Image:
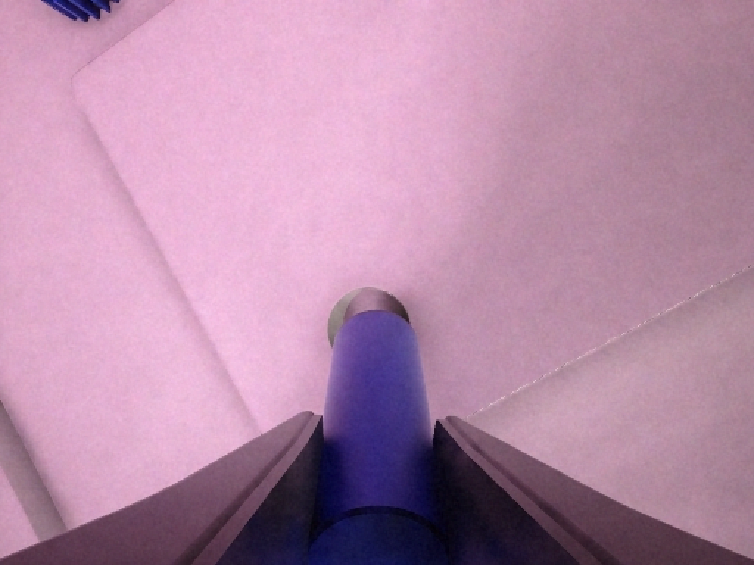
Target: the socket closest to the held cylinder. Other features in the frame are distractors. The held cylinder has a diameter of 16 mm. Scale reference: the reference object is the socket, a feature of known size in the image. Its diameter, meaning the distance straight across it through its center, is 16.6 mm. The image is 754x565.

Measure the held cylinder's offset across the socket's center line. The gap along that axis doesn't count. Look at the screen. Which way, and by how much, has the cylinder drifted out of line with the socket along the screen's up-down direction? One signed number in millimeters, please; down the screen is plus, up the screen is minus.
+2 mm
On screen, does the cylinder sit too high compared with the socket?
No
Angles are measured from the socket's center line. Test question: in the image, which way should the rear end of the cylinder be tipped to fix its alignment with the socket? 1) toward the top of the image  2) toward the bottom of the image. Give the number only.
1
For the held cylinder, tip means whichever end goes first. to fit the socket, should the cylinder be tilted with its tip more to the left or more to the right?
right
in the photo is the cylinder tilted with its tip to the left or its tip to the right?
left
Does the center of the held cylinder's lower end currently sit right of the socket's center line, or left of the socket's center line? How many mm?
Right, 3 mm
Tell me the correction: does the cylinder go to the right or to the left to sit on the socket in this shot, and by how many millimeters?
To the left, 3 millimeters
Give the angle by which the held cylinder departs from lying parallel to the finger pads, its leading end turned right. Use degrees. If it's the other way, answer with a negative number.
0
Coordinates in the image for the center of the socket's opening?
[368, 329]
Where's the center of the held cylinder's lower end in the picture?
[376, 347]
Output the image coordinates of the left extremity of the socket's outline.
[327, 329]
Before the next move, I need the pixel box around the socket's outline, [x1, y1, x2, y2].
[328, 288, 410, 371]
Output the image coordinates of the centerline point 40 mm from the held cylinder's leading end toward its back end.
[377, 505]
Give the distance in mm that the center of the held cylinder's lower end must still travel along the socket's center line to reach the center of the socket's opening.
Hard to tell when looking along the axis: about 0 to 10 mm. A side view would settle it.
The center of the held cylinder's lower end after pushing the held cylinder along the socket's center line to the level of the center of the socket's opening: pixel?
[382, 342]
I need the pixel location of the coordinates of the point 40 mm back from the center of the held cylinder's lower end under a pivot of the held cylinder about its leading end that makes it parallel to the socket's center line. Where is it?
[316, 393]
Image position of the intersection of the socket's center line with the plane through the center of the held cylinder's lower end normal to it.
[361, 334]
